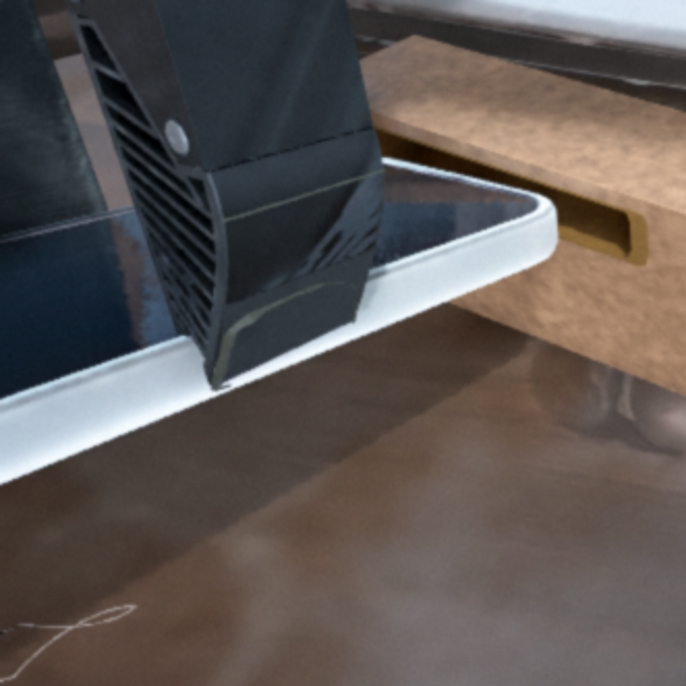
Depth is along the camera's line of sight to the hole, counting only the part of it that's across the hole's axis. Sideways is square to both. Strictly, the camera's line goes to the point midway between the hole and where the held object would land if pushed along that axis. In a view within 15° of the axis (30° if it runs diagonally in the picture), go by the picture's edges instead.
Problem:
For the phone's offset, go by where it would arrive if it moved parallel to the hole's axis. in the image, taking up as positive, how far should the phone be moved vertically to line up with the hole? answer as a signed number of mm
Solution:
-3 mm
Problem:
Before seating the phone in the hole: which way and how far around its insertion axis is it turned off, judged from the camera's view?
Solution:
counterclockwise 9°
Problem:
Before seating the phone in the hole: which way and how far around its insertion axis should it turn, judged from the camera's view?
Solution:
clockwise 9°
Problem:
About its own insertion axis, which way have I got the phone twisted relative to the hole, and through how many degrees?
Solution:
Counterclockwise, through 9 degrees.
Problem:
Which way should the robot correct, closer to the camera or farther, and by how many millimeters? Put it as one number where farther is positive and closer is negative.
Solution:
-1 mm
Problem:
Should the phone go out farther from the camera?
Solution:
No
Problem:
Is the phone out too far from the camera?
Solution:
Yes
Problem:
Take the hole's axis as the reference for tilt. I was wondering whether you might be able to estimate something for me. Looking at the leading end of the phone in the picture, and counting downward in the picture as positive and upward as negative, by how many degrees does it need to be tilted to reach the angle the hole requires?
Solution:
-14°
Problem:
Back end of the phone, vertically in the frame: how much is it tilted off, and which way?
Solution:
14°, up
